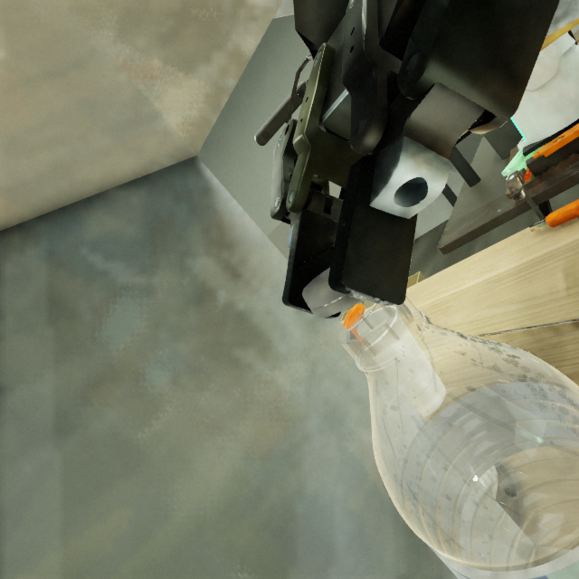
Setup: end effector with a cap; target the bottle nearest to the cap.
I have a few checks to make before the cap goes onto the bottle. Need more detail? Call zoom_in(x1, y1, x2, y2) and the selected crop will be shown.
zoom_in(280, 210, 430, 360)
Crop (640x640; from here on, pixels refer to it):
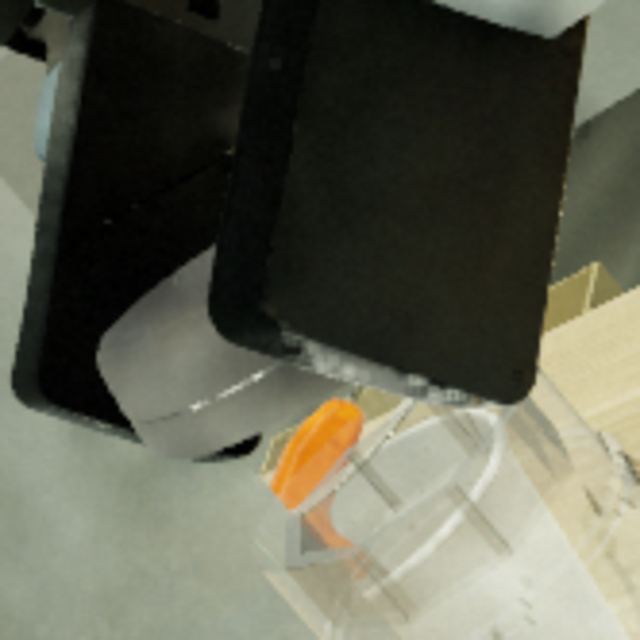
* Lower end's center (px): (299, 362)
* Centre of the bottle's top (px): (394, 466)
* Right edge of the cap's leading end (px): (450, 267)
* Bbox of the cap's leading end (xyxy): [152, 266, 456, 463]
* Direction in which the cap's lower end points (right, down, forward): [0.55, 0.83, 0.12]
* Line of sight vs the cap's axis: 77°
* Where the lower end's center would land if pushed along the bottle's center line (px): (367, 442)
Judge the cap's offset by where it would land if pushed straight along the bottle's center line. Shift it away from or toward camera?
Toward
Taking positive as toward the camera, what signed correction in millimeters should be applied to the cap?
+9 mm
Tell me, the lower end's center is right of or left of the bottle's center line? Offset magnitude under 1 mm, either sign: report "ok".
ok
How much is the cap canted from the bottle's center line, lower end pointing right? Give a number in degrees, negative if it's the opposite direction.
-7
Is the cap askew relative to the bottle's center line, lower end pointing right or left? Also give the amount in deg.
Left, 7°
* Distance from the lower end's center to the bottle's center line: 9 mm
